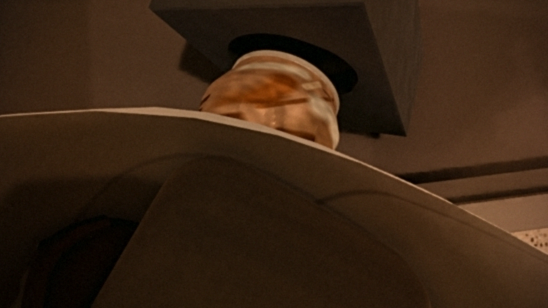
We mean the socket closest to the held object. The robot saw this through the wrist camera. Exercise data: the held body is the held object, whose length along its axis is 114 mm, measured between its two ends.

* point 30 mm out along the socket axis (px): (276, 125)
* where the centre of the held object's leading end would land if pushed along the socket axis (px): (291, 66)

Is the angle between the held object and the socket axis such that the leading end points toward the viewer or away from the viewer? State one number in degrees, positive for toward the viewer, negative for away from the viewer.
-19

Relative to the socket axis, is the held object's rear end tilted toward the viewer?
yes
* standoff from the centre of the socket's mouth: 13.9 mm

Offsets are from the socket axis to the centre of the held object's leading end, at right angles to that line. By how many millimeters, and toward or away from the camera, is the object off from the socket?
3.3 mm toward the camera.

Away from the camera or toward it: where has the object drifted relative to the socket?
Toward it
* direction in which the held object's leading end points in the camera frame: [0.34, -0.82, 0.46]
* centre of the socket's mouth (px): (291, 69)
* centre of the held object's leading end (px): (284, 93)
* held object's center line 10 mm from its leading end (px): (277, 108)

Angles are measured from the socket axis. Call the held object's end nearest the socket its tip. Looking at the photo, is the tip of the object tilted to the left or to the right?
To the right.

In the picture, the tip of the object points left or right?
right
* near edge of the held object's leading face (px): (297, 55)
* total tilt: 20 deg
